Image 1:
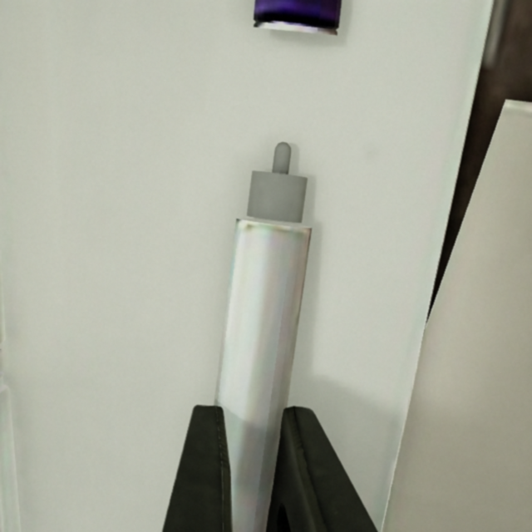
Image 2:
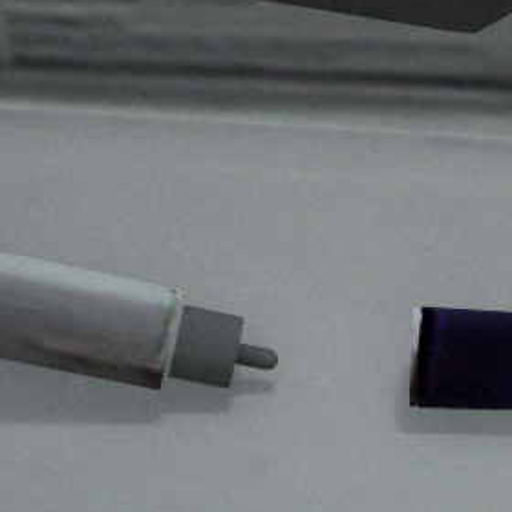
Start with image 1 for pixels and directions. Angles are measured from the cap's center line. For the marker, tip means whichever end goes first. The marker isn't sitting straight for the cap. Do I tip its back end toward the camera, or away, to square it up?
Away

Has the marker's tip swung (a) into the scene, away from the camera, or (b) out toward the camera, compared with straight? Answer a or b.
a

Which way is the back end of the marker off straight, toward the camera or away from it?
Toward the camera, by 15°.

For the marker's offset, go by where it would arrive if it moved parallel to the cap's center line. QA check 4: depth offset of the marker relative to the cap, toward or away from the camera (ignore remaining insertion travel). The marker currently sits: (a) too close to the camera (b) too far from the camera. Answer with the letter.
b

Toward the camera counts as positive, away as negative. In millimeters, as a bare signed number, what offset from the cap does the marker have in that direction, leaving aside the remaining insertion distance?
-2
